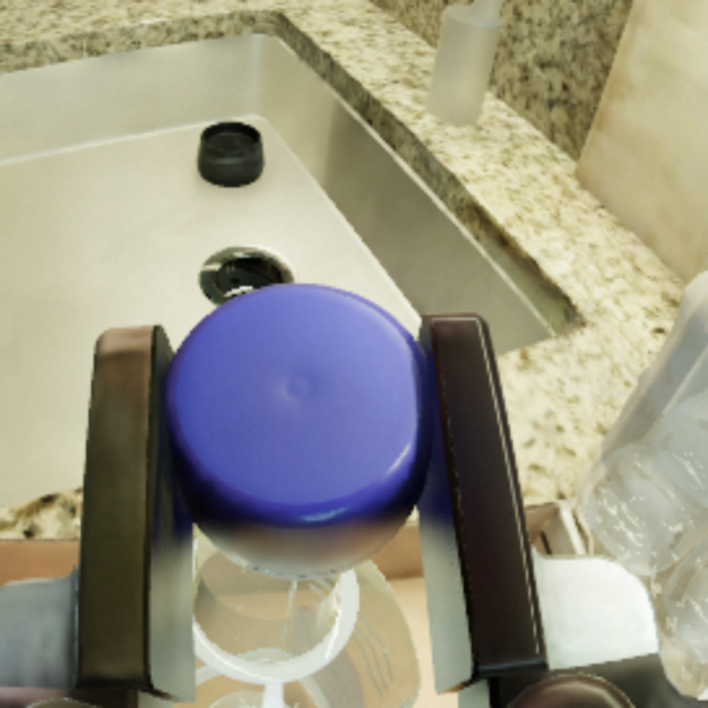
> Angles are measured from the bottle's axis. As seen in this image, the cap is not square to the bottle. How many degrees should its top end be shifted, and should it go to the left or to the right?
4 degrees, to the right
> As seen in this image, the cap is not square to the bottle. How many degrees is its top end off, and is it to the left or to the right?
4 degrees, to the left
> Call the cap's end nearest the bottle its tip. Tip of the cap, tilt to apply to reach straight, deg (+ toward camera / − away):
11°
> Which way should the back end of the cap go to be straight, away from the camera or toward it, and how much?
Away from the camera, 11 degrees.
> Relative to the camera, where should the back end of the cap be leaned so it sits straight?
Away from the camera
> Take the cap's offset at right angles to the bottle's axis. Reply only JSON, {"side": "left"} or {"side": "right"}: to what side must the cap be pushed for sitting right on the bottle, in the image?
{"side": "left"}
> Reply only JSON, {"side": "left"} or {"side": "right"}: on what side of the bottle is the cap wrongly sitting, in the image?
{"side": "right"}
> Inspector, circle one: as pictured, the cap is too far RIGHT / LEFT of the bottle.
Right
